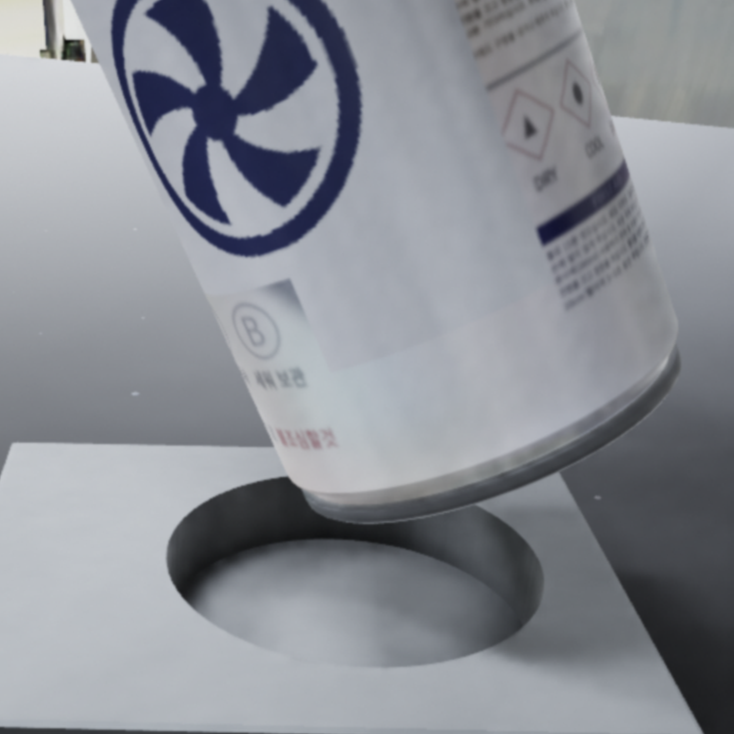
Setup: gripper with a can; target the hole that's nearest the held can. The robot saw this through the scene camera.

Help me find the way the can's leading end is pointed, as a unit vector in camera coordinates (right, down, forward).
[0.42, 0.85, 0.31]
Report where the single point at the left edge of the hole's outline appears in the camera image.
[170, 535]
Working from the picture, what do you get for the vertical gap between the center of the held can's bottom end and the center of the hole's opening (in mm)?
24.8 mm
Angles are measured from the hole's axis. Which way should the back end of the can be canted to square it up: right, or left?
It should be canted right.
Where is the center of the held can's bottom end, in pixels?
[483, 426]
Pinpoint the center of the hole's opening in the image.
[352, 557]
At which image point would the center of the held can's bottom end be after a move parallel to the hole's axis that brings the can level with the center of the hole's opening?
[463, 565]
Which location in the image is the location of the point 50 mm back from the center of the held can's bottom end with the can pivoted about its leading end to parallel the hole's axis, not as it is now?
[534, 79]
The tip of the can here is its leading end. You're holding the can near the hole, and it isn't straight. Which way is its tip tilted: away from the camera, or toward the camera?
toward
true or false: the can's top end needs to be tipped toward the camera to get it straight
true
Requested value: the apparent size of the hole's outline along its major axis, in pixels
380 px
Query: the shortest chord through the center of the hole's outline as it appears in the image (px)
190 px
